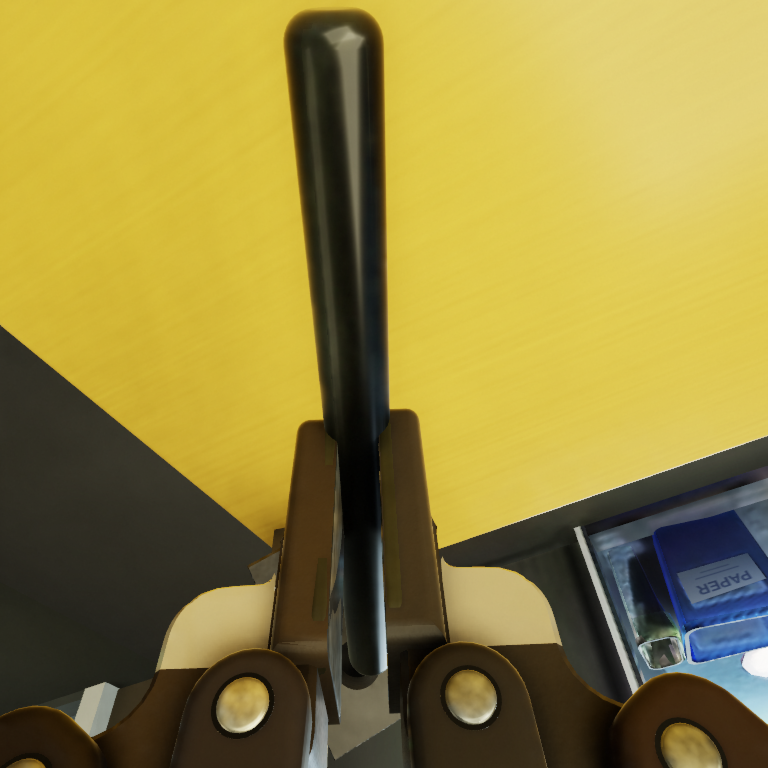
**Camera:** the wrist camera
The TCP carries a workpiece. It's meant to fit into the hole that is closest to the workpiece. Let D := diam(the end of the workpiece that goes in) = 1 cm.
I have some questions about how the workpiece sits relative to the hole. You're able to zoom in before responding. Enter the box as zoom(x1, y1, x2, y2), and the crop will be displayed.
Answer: zoom(240, 488, 520, 768)
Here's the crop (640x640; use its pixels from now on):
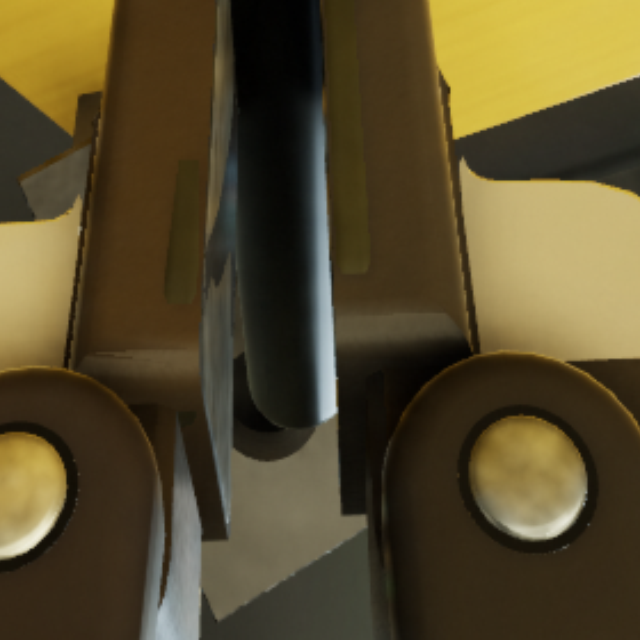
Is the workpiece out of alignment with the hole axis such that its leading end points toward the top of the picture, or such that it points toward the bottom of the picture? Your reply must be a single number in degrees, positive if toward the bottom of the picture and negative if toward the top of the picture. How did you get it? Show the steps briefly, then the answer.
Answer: Leading end at [300, 390]
50 mm back along its center line: [280, 56]
If it were straight, that would be at [315, 504]
The difference has a component of 437.7 px toward the top of the picture
At about 15.41 px/mm, that's 437.7 / 15.41 = 28.4 mm
Its tail end leans asin(28.4 / 50) = 35° that way, so its leading end points toward the bottom of the picture
Final answer: +35
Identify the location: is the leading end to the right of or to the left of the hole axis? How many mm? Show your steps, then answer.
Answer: Leading end at [300, 390], hole at [268, 402]
Gap along the axis ≈ 6.3 mm
Pushed straight in, it lands at [298, 381]
Its miss has a component of 30.2 px to the right
Scale that way ≈ 9.66 px/mm
Offset = 30.2 / 9.66 = 3.1 mm
Final answer: 3.1 mm right
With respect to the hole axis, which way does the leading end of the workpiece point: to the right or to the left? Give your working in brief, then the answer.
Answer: Leading end at [300, 390]
50 mm back along its center line: [280, 56]
If it were straight, that would be at [315, 504]
The difference has a component of 35.8 px to the left
At about 14.41 px/mm, that's 35.8 / 14.41 = 2.5 mm
Its tail end leans asin(2.5 / 50) = 3° that way, so its leading end points to the right
Final answer: Right
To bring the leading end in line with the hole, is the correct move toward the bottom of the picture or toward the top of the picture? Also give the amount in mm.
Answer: 1.9 mm down
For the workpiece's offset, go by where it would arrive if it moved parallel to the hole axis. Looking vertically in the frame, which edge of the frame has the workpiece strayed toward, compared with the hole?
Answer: The top edge
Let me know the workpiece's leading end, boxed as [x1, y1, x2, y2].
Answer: [253, 346, 346, 437]
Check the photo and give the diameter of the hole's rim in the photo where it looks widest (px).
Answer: 117
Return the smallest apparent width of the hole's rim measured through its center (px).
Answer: 105
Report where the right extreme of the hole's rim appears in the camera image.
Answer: [321, 401]
